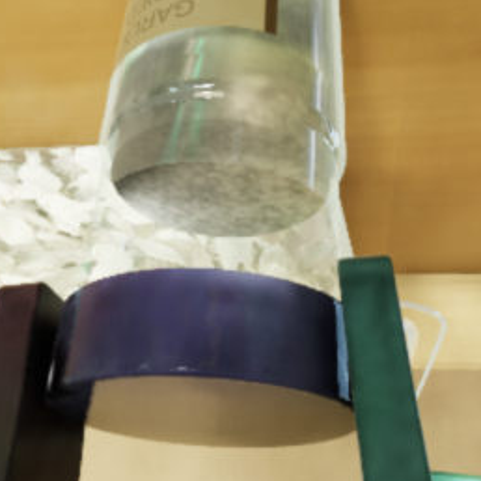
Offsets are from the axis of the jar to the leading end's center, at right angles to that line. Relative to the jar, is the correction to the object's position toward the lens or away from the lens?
Toward the lens
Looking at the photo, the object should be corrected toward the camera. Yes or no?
Yes
